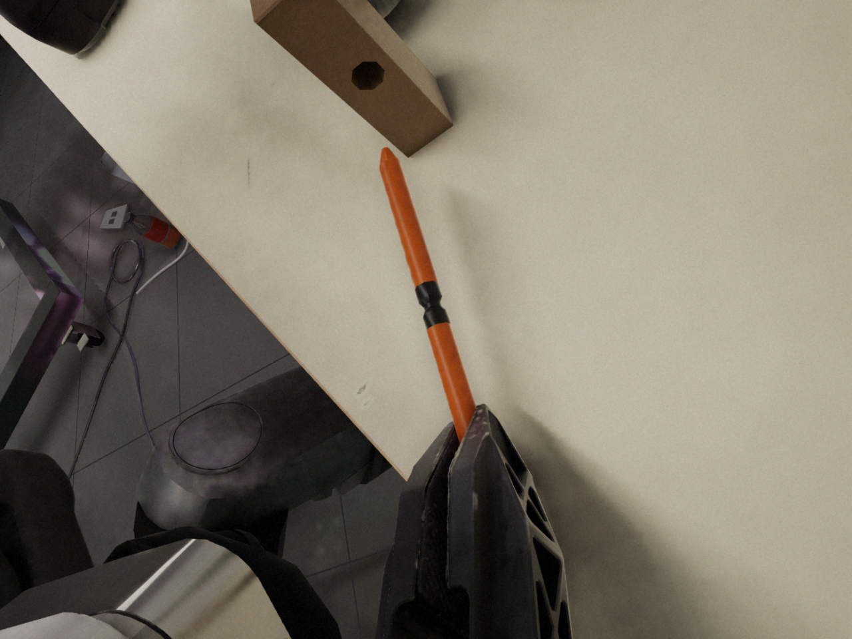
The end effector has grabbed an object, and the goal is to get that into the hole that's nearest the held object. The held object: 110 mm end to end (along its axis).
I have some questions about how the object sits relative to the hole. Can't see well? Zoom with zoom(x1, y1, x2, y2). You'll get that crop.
zoom(280, 60, 500, 280)
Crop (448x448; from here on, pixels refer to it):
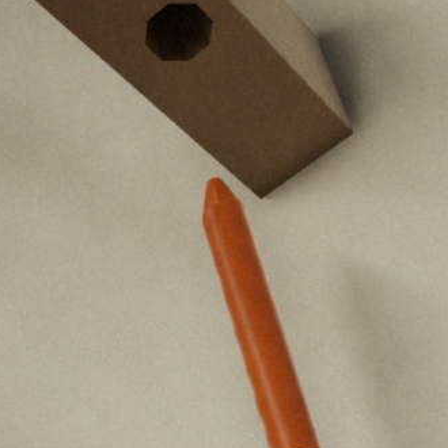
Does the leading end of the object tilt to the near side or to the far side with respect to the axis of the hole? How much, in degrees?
9.1° to the near side
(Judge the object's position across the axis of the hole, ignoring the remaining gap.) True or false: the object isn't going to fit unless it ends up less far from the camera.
True
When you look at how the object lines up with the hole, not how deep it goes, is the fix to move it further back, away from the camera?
No
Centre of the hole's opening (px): (178, 32)
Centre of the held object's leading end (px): (214, 183)
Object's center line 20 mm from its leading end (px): (247, 291)
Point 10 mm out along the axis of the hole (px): (191, 73)
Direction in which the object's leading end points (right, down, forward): [-0.27, -0.90, 0.34]
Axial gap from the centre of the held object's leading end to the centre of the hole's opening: 27.1 mm
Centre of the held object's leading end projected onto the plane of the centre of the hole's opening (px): (178, 67)
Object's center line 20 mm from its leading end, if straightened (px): (243, 279)
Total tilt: 9.1°
